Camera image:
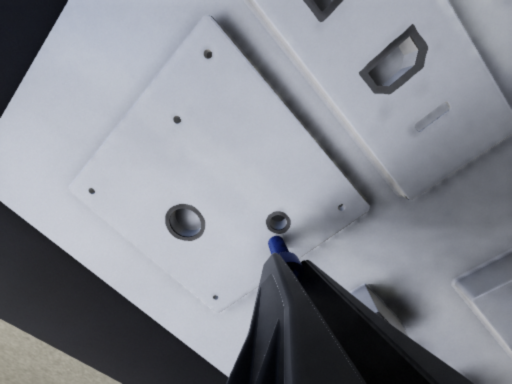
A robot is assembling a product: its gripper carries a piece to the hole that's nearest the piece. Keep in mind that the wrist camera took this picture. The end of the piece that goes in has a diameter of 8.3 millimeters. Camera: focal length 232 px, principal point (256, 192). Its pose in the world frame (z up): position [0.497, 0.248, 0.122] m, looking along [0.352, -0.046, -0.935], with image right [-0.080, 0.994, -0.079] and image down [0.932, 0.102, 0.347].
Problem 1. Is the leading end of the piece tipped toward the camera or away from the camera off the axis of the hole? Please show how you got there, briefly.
Leading end at (275, 242)
10 mm back along its center line: (279, 252)
If it were straight, that would be at (275, 253)
The difference has a component of 1.2 px toward the camera
At about 1.77 px/mm, that's 1.2 / 1.77 = 0.7 mm
Its back end leans asin(0.7 / 10) = 4° that way, so its leading end points away from the camera
Answer: Away
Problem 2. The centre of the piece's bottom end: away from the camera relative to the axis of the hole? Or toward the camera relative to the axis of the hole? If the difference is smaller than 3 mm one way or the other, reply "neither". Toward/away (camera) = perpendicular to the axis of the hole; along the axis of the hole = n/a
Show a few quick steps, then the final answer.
Leading end at (275, 242), hole at (278, 222)
Gap along the axis ≈ 1.7 mm
Pushed straight in, it lands at (275, 240)
Its miss has a component of 17.6 px away from the camera
Scale that way ≈ 1.7 px/mm
Offset = 17.6 / 1.7 = 10.4 mm
Answer: Away
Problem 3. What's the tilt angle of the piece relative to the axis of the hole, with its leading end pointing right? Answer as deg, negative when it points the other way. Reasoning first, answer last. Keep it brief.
Leading end at (275, 242)
10 mm back along its center line: (279, 252)
If it were straight, that would be at (275, 253)
The difference has a component of 4.2 px right
At about 2.1 px/mm, that's 4.2 / 2.1 = 2.0 mm
Its back end leans asin(2.0 / 10) = 12° that way, so its leading end points left
Answer: -12
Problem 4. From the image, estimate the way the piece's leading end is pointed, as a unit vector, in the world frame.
[0.09, -0.19, -0.98]
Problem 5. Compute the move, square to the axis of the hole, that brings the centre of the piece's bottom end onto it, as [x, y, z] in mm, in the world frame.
[-10.5, 0.2, 0.0]
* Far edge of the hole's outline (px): (278, 230)
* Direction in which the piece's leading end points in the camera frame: [-0.12, -0.27, 0.96]
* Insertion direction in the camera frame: [0.08, -0.35, 0.93]
